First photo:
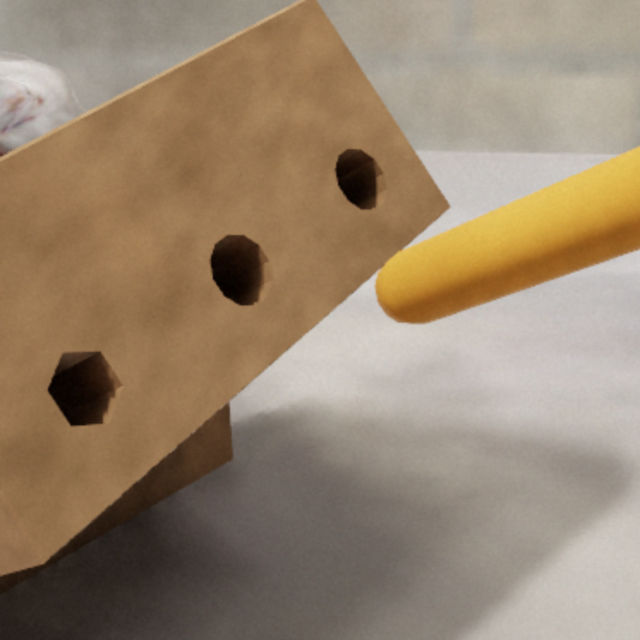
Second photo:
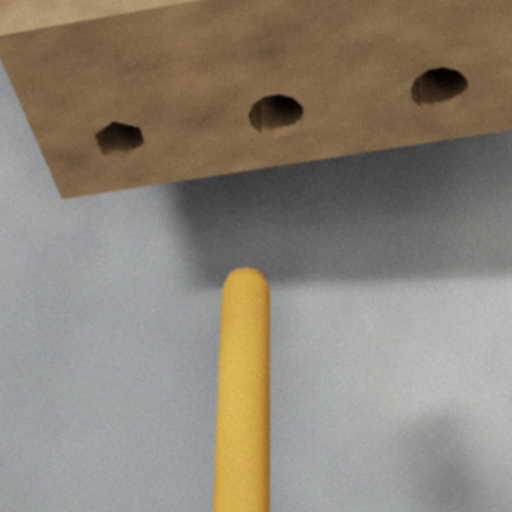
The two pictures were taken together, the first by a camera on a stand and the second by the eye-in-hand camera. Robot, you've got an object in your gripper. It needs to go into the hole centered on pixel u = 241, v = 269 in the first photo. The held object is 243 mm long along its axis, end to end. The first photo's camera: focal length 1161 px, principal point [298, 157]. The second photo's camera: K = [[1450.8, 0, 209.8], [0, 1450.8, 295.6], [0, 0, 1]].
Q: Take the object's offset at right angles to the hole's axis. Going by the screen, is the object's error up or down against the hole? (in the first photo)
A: The error is down on the screen.
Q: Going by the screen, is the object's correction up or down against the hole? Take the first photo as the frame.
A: The correction is up on the screen.
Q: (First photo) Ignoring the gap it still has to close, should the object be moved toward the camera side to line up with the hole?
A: No
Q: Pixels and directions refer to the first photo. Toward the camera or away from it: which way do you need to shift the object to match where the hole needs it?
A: Away
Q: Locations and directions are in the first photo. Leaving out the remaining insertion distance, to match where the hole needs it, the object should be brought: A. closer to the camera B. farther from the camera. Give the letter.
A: B
